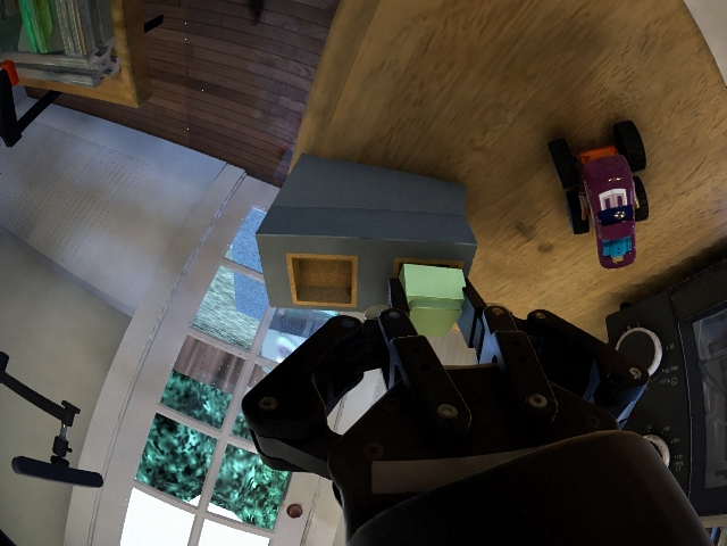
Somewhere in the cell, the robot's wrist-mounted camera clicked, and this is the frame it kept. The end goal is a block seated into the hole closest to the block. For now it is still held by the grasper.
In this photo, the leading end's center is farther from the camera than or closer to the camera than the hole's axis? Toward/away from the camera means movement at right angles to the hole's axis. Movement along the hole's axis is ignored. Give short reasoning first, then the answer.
Leading end at (425, 285), hole at (424, 286)
Gap along the axis ≈ 4.3 mm
Pushed straight in, it lands at (424, 280)
Its miss has a component of 6.4 px closer to the camera
Scale that way ≈ 1.34 px/mm
Offset = 6.4 / 1.34 = 4.8 mm
=> closer
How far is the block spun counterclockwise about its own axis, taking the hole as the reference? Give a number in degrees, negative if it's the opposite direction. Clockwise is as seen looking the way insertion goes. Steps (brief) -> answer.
Across its leading end, its midline runs from (396, 282) to (452, 287)
Matched to the hole, that would run from (396, 284) to (453, 285)
So it's rolled about 6° clockwise
=> -6
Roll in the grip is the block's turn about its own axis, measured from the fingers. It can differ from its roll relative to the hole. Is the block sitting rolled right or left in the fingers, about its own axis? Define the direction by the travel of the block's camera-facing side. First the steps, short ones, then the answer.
Across its leading end, its midline runs from (396, 282) to (452, 287)
Square in the fingers, that would run from (395, 285) to (453, 284)
So it's rolled about 9° right
=> right
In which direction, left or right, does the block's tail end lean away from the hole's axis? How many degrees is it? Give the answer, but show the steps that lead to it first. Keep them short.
Leading end at (425, 285)
20 mm back along its center line: (429, 316)
If it were straight, that would be at (429, 312)
The difference has a component of 1.1 px left
At about 1.99 px/mm, that's 1.1 / 1.99 = 0.6 mm
Its tail end leans asin(0.6 / 20) = 2° that way, so its leading end points right
=> left, 2°
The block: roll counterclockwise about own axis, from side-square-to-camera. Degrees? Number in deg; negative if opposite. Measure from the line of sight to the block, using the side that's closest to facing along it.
-21
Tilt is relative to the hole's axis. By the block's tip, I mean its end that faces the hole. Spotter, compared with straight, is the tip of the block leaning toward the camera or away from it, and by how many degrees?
Toward the camera, 11°
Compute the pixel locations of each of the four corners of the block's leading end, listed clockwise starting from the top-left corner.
(403, 263), (462, 269), (442, 303), (390, 299)
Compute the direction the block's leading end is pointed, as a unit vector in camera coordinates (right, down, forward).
[0.01, -0.77, 0.64]
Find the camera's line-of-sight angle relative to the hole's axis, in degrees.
43°
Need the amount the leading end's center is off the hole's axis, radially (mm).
4.8 mm
